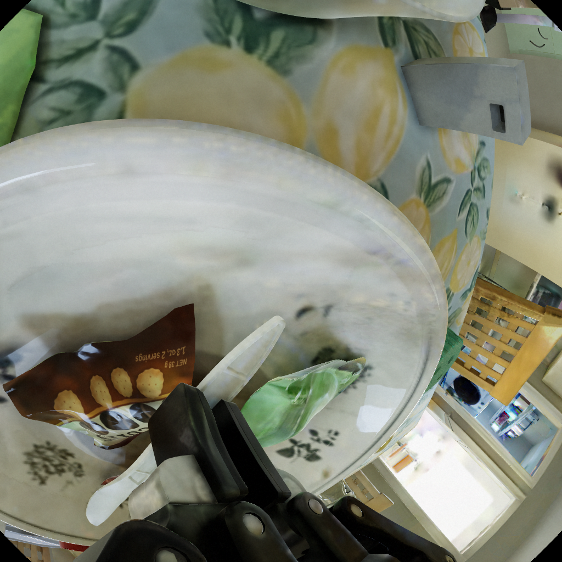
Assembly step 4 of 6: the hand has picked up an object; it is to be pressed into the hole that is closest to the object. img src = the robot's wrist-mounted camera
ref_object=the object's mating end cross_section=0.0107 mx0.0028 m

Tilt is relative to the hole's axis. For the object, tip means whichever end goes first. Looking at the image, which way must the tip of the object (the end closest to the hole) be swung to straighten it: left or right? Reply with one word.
right
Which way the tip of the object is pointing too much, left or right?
It points too much to the left.
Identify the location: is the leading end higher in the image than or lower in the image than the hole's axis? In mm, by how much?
higher, 0.3 mm
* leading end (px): (282, 318)
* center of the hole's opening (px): (497, 118)
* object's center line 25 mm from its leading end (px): (226, 380)
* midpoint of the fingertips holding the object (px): (196, 410)
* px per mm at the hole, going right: 2.0
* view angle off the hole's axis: 28°
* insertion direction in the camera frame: [0.76, -0.65, 0.04]
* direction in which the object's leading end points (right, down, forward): [0.66, -0.75, 0.05]
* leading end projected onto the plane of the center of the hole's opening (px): (498, 118)
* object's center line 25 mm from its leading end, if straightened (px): (218, 371)
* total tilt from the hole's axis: 9°
